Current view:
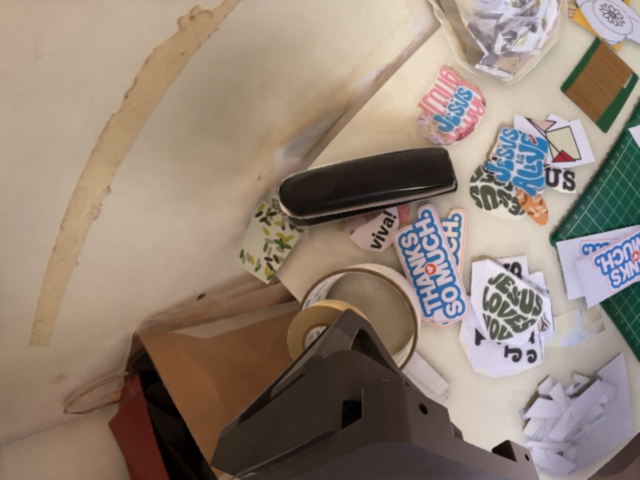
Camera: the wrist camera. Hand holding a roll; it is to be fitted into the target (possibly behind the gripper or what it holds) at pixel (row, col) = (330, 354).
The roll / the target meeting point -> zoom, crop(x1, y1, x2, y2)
crop(210, 220, 440, 450)
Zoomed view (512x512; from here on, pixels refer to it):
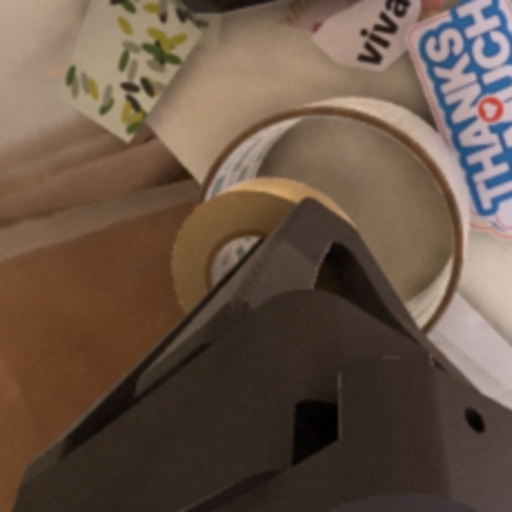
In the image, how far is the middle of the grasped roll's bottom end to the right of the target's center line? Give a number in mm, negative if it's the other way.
-3.2
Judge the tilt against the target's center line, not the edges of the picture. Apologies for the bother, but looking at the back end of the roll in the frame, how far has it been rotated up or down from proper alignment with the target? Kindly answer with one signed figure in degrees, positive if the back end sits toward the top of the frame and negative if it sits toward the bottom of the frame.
-6°
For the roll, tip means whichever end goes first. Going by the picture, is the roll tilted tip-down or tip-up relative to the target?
tip-up
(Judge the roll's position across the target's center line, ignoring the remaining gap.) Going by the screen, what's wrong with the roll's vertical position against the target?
It's high
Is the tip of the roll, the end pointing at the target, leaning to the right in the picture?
Yes
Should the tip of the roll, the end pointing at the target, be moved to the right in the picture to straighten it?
No
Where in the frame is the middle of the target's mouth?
[321, 246]
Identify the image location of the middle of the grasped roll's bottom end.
[279, 268]
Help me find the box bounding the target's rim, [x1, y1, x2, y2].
[201, 116, 453, 366]
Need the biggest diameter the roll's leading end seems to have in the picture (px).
188
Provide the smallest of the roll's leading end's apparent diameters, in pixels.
160
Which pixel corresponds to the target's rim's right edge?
[453, 254]
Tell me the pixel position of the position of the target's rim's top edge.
[323, 116]
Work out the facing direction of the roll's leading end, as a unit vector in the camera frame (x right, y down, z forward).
[0.44, -0.08, 0.89]
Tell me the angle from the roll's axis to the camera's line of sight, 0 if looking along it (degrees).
32
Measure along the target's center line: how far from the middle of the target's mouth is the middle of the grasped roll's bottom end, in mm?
30.6 mm
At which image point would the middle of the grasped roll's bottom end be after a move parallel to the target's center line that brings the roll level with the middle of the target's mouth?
[311, 238]
